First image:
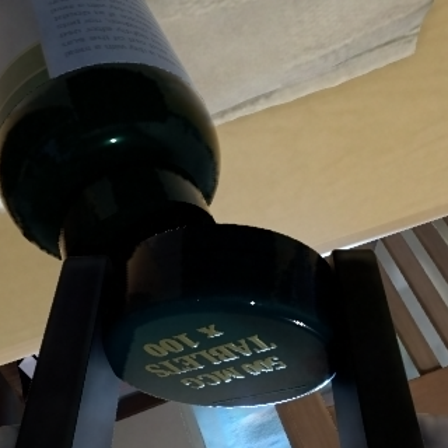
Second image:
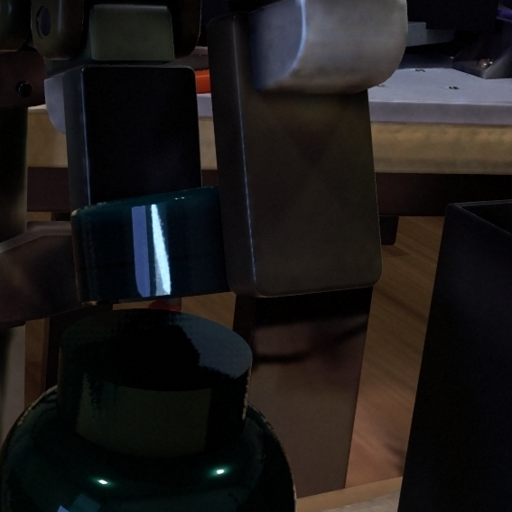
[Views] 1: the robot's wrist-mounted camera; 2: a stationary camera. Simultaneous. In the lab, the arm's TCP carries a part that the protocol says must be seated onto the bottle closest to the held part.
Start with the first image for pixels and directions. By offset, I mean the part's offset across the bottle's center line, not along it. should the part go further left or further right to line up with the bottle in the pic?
further left
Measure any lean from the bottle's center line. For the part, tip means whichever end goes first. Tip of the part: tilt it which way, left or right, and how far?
23° to the left
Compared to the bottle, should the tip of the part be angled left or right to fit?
Left.
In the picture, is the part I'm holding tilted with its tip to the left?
No
